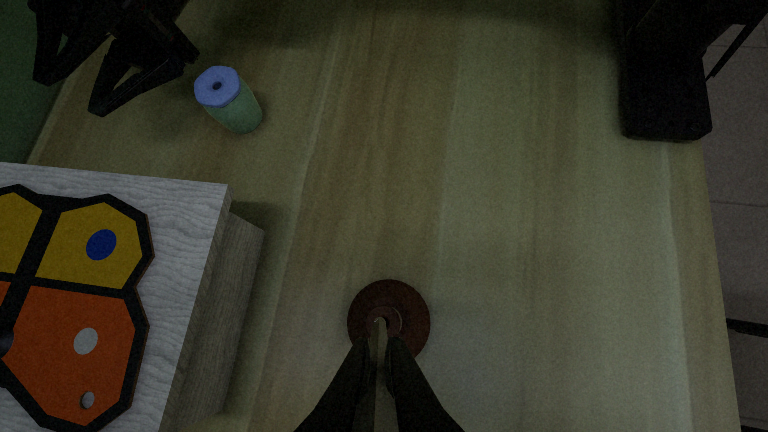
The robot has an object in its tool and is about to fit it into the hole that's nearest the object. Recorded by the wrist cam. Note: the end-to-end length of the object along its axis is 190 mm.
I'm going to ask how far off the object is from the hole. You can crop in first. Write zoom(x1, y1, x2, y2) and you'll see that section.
zoom(340, 270, 440, 370)
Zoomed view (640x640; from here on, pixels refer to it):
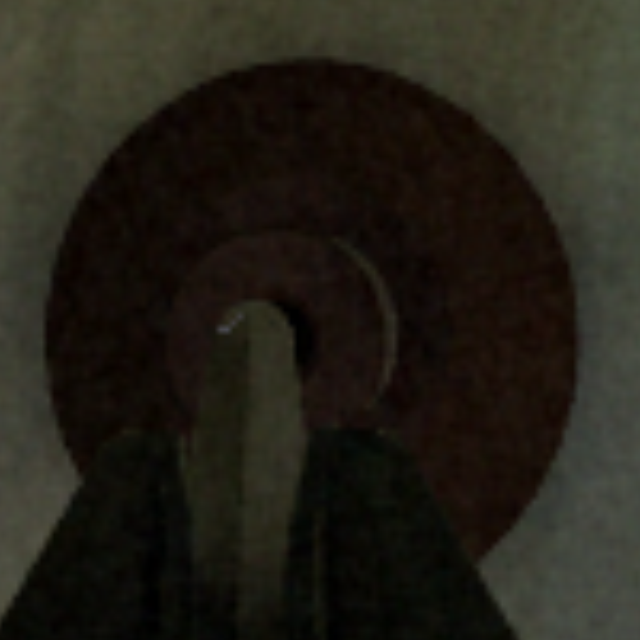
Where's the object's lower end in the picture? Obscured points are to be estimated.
(253, 333)
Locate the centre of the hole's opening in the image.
(271, 341)
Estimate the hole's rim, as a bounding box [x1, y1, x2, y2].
[226, 294, 317, 390]
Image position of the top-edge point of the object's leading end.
(254, 297)
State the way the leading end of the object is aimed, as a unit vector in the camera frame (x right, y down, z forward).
[-0.01, 0.20, 0.98]
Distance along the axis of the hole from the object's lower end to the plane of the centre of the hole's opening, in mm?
Hard to tell when looking along the axis: about 25 to 51 mm. A look from the side would settle it.
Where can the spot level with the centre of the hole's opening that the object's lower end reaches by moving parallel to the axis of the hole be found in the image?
(284, 326)
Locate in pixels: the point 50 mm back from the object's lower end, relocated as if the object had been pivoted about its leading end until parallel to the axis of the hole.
(188, 349)
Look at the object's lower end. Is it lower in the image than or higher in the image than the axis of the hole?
higher
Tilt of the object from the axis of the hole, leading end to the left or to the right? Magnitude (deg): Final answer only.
left, 5 degrees
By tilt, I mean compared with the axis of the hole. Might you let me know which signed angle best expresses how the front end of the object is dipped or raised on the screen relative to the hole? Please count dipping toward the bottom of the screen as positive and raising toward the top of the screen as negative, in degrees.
-5°
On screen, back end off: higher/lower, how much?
Lower, 5°
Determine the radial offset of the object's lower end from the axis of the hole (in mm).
2.2 mm
